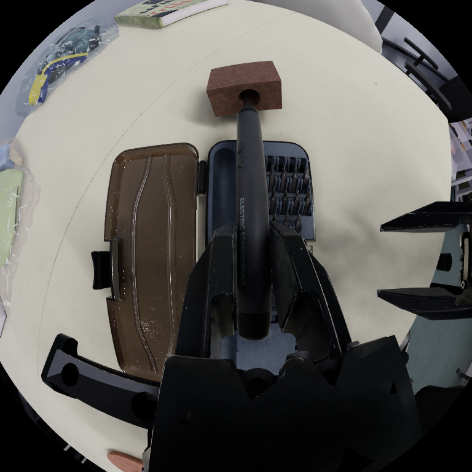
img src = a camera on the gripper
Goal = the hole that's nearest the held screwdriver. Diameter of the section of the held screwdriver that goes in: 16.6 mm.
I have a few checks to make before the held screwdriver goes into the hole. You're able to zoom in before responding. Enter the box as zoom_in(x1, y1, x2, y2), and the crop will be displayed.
zoom_in(200, 70, 300, 170)
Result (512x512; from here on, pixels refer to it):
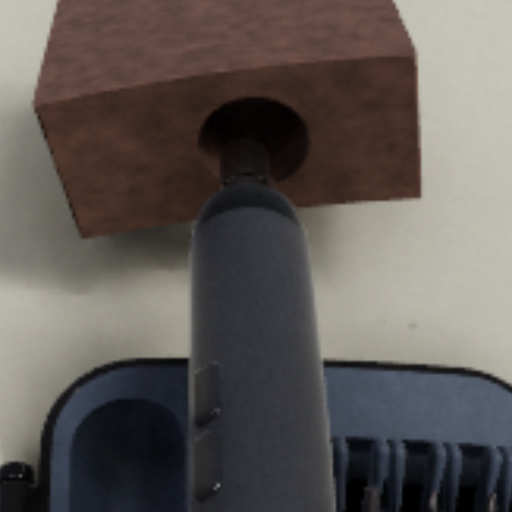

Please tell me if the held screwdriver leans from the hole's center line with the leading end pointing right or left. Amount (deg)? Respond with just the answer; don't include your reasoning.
0.9 degrees right

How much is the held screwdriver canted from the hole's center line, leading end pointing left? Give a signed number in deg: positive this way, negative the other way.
-0.9

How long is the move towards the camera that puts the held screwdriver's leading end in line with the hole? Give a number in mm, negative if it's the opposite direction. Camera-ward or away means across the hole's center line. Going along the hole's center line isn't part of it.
-0.7

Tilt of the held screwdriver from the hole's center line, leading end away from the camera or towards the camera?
towards

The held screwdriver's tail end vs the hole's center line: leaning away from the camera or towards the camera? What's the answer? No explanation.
away

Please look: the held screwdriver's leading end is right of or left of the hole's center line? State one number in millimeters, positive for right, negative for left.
-1.8

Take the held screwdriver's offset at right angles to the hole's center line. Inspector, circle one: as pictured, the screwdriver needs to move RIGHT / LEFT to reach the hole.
Right
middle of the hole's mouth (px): (254, 143)
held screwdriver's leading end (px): (243, 155)
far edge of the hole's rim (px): (258, 187)
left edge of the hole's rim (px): (197, 148)
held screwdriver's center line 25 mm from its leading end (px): (249, 253)
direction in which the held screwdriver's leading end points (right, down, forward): [0.00, -0.97, 0.25]
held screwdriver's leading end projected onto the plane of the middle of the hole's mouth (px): (242, 140)
